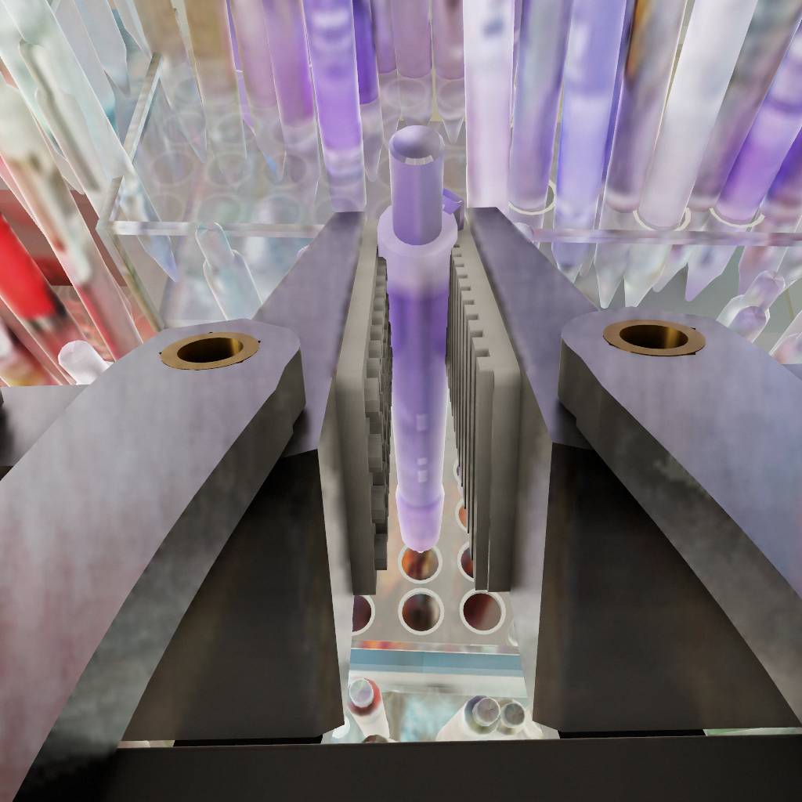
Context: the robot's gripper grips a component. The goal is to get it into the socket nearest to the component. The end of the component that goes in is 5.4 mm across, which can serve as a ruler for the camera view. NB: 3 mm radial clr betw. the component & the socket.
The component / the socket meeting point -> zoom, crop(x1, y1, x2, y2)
crop(360, 500, 460, 600)
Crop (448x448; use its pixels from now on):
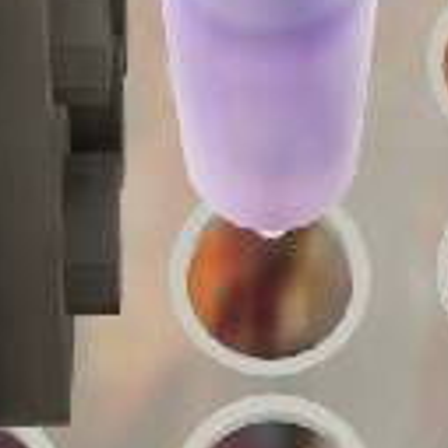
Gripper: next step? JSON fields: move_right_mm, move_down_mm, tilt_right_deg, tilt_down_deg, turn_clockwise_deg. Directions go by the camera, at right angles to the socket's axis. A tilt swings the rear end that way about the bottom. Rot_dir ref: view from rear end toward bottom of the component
{"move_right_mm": 0.0, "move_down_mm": -1.5, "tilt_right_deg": 1, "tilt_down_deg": 1, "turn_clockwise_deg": 0}
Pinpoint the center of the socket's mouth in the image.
(269, 275)
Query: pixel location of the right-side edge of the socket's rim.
(354, 274)
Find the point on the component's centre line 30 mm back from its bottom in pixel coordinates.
(270, 66)
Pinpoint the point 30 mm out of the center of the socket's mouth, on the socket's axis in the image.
(272, 142)
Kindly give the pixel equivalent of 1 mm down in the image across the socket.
14.4
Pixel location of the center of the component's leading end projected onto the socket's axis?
(271, 203)
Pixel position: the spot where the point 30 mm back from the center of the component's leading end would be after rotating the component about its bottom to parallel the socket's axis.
(275, 75)
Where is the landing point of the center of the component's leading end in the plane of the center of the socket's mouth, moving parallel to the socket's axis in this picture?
(270, 297)
